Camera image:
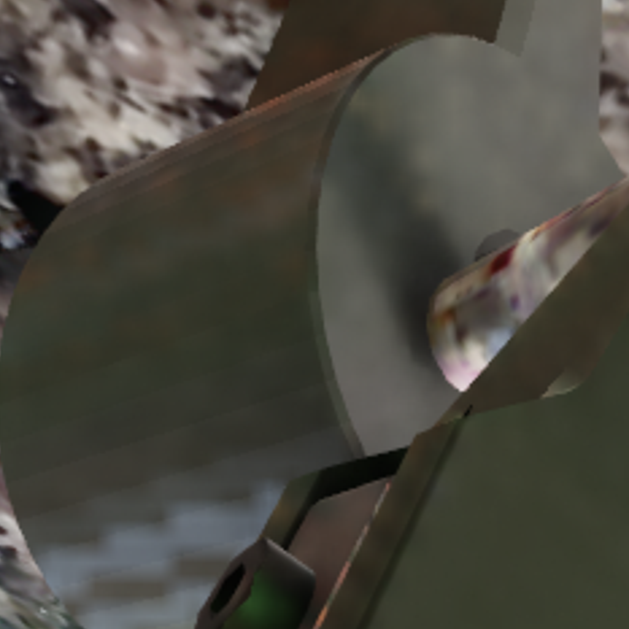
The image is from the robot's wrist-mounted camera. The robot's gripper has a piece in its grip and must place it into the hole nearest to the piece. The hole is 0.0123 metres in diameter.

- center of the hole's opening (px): (519, 301)
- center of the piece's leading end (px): (470, 340)
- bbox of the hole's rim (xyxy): [470, 228, 565, 377]
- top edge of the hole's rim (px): (498, 228)
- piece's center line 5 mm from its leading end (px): (513, 318)
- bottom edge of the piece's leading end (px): (494, 404)
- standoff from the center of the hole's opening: 1.6 mm
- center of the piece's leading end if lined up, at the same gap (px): (534, 296)
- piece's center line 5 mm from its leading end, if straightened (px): (520, 324)
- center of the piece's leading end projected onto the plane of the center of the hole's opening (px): (454, 345)
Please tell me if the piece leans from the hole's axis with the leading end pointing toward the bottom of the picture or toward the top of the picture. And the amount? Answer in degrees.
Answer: 7° down
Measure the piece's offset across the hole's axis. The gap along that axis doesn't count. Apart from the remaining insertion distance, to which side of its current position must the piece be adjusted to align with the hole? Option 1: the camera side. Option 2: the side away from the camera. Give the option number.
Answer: 2
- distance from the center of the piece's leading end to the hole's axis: 9.8 mm
